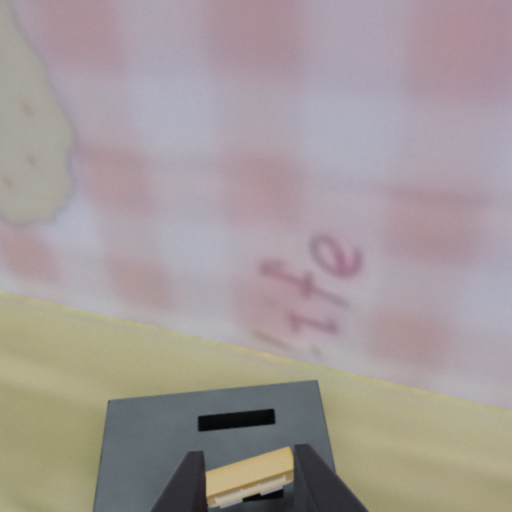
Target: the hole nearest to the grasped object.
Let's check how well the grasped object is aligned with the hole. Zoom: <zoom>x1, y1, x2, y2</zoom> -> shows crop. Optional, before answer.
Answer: <zoom>140, 302, 350, 512</zoom>
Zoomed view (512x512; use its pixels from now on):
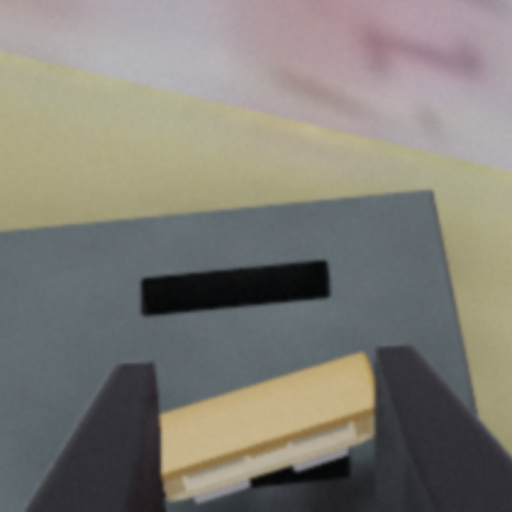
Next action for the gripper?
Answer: Tilt the grasped object's top 10.6° further from the camera, pivoting on its lower end. Roll it 11.3° clockwise, as seen from its top. Move the grasped object 0.002 m to the left and 0.002 m further from the camera. Then slide it straight in.
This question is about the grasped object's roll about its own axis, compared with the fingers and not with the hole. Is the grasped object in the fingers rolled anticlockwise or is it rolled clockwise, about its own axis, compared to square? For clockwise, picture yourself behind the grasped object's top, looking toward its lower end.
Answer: Anticlockwise
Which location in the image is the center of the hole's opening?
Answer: (246, 464)
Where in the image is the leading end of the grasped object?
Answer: (272, 476)
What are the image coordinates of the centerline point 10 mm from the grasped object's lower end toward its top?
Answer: (266, 442)
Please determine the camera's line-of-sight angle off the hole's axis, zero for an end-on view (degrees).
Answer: 26.1°
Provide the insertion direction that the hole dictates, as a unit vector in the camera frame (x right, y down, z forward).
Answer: [0.05, 0.75, 0.66]
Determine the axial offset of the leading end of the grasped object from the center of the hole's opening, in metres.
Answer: 0.002 m
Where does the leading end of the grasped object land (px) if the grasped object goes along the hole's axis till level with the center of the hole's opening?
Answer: (273, 485)
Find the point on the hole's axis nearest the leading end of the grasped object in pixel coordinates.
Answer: (245, 455)
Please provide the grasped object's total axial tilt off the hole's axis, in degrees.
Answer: 10.7°
